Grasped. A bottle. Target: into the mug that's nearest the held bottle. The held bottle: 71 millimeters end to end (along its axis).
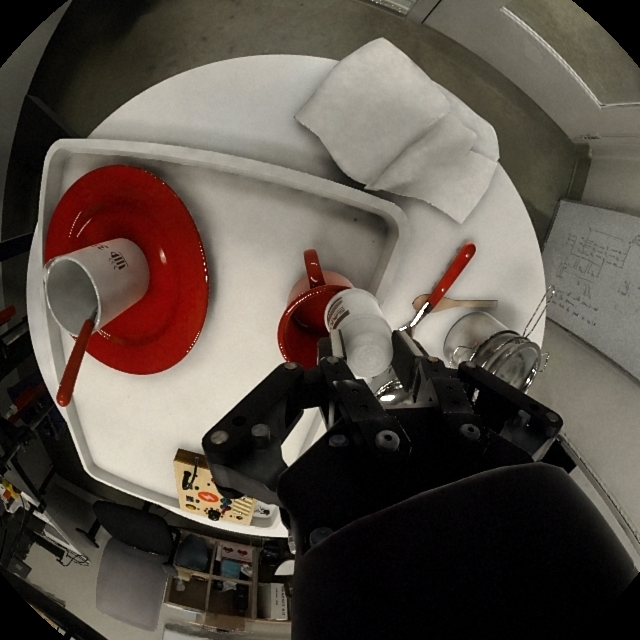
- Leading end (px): [353, 316]
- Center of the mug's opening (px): [331, 338]
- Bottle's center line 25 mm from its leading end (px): [358, 328]
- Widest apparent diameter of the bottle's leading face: 57 px
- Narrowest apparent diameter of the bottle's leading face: 53 px
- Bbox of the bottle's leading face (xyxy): [324, 288, 381, 342]
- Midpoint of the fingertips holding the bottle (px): [365, 344]
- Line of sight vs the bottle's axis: 22°
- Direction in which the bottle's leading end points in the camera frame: [-0.03, -0.35, 0.93]
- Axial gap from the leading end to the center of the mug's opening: 8.8 mm
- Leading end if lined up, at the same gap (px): [333, 343]
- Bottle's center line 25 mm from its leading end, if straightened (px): [359, 330]
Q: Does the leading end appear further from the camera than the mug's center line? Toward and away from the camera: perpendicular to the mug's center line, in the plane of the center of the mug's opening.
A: No
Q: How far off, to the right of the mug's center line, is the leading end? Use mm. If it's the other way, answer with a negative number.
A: +22.0
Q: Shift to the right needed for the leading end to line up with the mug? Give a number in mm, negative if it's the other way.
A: -22.0
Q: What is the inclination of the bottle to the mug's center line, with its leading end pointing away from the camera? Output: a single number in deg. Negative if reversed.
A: +3
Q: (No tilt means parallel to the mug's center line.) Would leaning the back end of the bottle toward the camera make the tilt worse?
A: Yes
